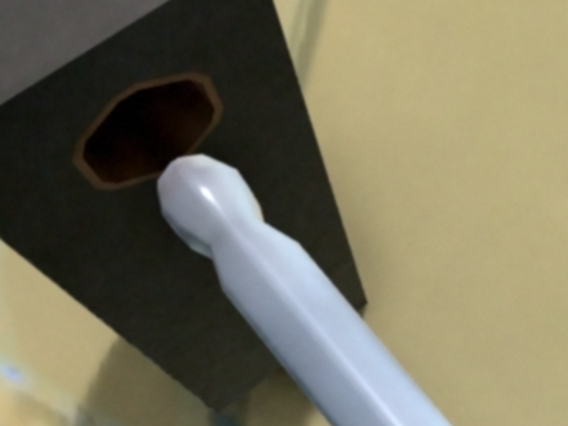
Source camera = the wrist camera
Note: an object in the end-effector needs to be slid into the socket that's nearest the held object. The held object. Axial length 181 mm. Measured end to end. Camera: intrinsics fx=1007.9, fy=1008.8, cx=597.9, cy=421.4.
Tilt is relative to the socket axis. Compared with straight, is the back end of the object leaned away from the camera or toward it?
Toward the camera
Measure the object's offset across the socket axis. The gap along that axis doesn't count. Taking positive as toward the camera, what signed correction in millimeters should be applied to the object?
-3.7 mm
